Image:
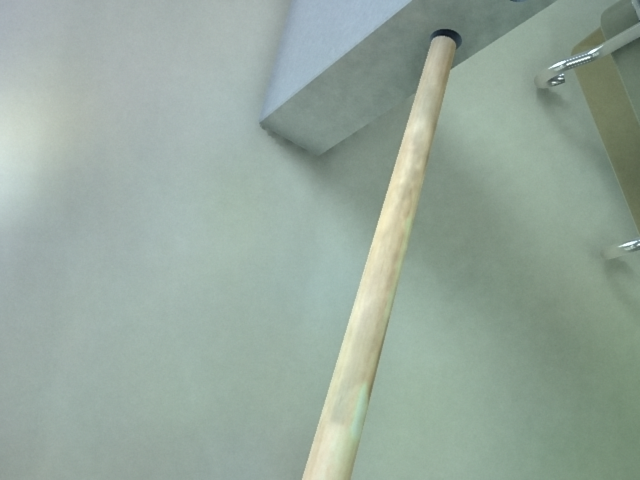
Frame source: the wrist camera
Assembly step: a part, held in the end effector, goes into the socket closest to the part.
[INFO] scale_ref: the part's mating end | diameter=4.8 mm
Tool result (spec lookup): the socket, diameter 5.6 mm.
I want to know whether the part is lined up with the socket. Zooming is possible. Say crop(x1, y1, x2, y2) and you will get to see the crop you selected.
crop(320, 0, 530, 210)
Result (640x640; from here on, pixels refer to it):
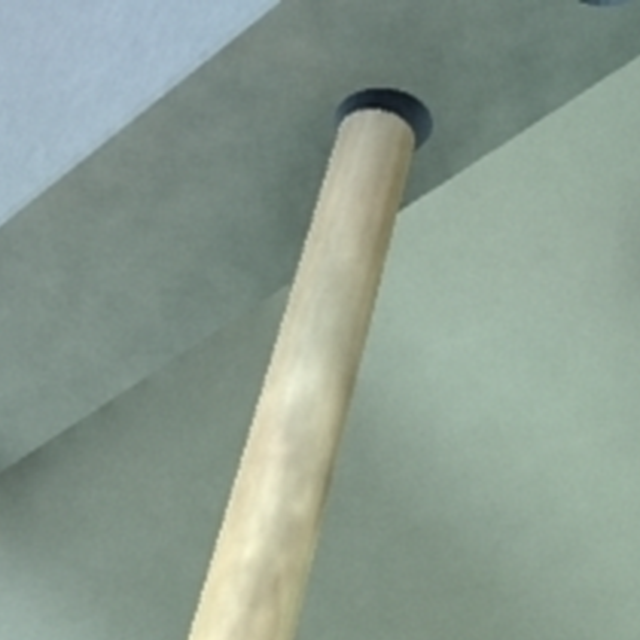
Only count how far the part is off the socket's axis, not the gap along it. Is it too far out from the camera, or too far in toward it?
Too far in toward the camera, 2.2 mm.
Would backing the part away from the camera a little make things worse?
No
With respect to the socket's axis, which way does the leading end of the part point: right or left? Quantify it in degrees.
Right, 6°
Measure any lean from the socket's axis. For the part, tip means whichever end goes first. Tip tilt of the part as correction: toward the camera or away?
As correction, the tip should be tilted 9° away from the camera.
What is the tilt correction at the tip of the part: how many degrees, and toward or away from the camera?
9° away from the camera
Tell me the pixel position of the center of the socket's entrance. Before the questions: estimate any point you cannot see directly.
[382, 123]
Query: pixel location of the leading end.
[378, 130]
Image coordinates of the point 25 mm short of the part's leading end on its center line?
[271, 529]
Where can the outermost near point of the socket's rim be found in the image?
[387, 87]
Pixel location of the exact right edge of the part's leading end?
[416, 138]
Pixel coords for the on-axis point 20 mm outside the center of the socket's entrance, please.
[342, 407]
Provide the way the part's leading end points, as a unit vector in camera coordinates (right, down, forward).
[0.27, -0.92, 0.30]
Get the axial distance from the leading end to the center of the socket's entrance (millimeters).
2.6 mm
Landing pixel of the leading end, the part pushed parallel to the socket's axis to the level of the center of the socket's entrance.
[383, 95]
